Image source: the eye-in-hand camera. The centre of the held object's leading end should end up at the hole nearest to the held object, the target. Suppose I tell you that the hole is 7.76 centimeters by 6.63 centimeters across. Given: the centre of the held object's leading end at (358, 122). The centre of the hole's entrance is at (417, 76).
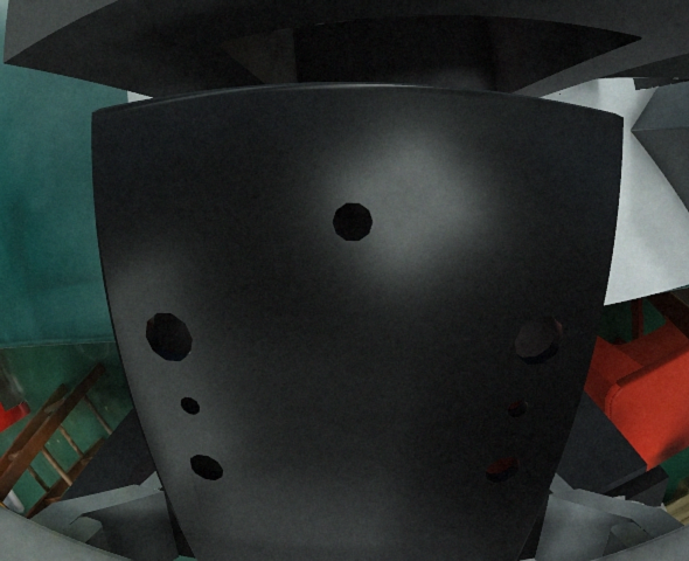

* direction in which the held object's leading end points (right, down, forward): [0.02, -0.96, -0.28]
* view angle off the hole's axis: 77°
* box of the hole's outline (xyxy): [215, 37, 645, 113]
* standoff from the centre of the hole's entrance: 11.9 mm
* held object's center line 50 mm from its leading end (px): (356, 362)

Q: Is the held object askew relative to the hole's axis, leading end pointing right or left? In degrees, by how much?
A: right, 7°

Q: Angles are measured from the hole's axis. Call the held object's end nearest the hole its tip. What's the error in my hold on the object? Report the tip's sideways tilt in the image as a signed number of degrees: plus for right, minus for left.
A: 7°

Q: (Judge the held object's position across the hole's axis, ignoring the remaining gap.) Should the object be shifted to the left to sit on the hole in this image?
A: No

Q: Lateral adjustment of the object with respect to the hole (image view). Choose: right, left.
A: Right

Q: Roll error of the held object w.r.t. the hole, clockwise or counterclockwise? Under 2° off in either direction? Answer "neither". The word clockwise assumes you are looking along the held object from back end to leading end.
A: neither

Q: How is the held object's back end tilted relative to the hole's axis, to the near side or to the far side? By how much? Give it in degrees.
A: near side, 1°

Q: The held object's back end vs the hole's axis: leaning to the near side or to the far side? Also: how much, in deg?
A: near side, 1°
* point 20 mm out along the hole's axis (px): (426, 159)
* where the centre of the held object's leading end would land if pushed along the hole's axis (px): (352, 64)

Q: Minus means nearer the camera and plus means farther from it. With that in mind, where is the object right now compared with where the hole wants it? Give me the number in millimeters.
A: -16.1 mm

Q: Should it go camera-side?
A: No.
